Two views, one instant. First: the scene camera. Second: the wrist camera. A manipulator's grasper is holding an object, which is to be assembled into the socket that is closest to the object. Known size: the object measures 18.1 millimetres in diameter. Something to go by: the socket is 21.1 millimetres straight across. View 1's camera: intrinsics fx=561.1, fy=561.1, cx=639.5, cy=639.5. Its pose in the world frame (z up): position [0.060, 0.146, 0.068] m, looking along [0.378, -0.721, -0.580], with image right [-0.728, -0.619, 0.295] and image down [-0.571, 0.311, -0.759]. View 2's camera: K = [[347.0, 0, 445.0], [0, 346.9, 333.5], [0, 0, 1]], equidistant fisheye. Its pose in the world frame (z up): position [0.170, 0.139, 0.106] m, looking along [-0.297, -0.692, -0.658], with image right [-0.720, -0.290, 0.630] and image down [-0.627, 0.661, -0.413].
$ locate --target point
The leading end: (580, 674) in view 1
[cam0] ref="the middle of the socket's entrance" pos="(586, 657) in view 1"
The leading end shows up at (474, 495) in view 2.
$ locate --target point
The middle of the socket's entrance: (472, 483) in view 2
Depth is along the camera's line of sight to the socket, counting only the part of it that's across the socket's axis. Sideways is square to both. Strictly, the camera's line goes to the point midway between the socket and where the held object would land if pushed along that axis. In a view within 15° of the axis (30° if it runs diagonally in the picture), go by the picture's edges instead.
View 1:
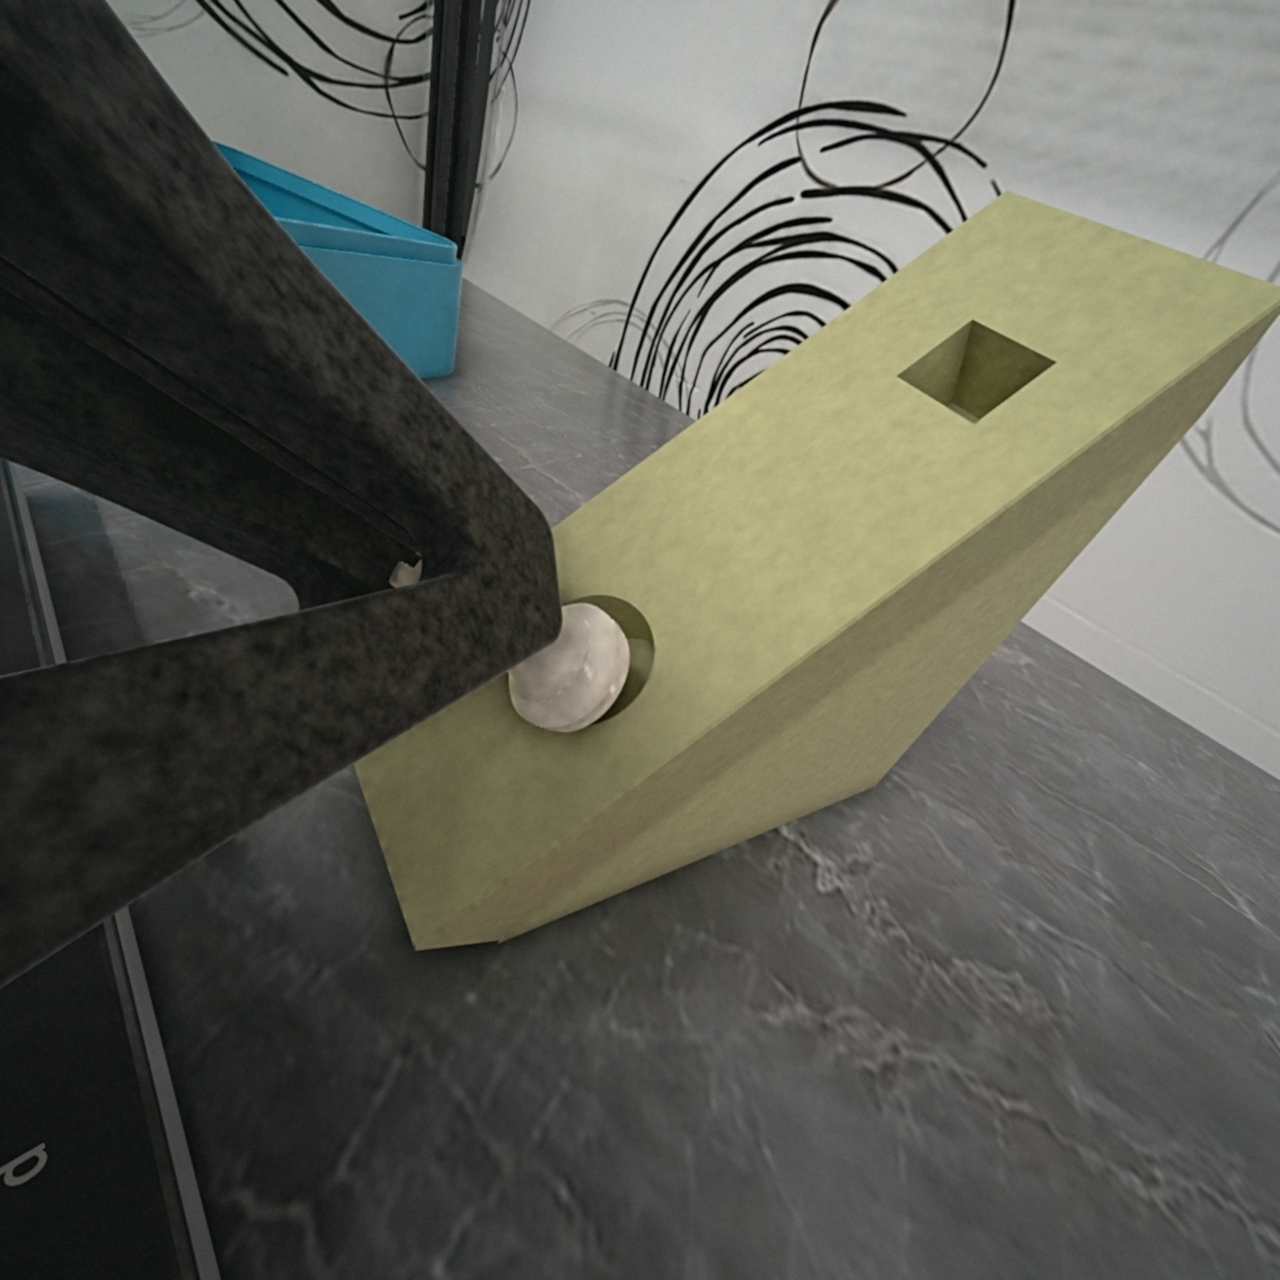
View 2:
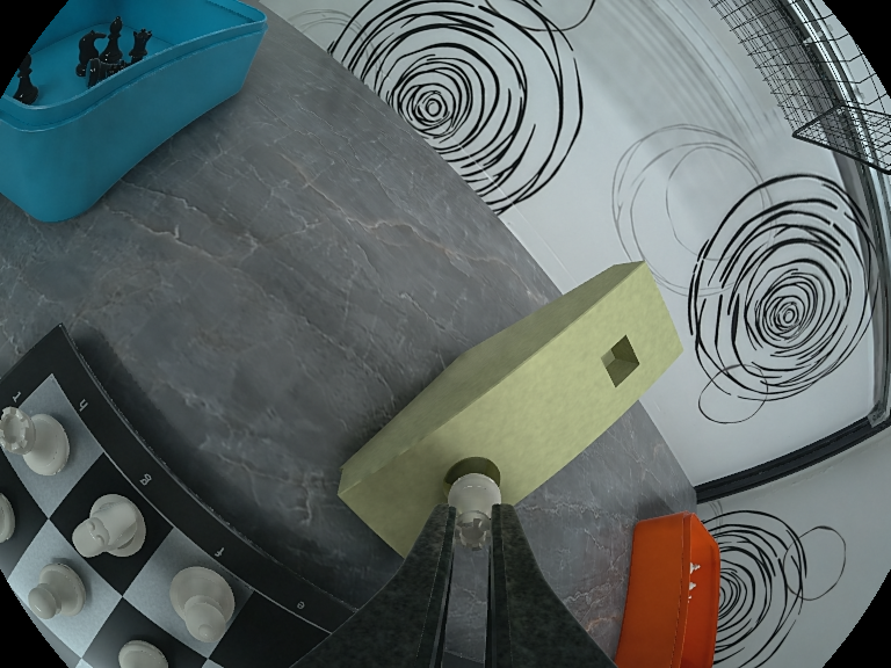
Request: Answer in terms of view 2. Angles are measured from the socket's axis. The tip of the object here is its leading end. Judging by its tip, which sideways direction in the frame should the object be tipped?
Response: Left
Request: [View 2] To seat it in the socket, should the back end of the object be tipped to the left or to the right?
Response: right
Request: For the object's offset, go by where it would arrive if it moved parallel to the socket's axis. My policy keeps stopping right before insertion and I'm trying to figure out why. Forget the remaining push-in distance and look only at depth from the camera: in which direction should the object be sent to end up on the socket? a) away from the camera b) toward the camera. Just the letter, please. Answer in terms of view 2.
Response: b
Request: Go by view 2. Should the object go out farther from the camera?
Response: No
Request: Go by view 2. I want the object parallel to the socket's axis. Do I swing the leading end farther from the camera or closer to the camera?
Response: closer
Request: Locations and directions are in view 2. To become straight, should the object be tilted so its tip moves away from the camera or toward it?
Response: It should be tilted so its tip moves toward the camera.
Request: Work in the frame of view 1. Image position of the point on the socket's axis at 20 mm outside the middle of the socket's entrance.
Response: (522, 594)
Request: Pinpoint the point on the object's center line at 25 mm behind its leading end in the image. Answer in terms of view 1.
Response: (441, 584)
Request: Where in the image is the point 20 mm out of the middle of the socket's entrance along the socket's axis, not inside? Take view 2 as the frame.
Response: (488, 513)
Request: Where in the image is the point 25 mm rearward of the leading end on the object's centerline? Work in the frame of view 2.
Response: (472, 531)
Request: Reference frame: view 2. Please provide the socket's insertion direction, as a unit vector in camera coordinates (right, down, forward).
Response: [-0.17, -0.08, 0.98]
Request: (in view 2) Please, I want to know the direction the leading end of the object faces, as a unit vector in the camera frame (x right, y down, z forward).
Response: [0.10, 0.01, 1.00]
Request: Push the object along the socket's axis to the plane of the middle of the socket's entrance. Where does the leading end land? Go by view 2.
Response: (472, 491)
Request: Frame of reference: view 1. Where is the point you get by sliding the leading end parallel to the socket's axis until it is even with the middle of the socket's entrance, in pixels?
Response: (586, 680)
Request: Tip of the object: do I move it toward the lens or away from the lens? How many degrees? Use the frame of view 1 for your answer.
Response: Away from the lens, 15°
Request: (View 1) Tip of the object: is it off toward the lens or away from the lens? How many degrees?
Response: Toward the lens, 15°
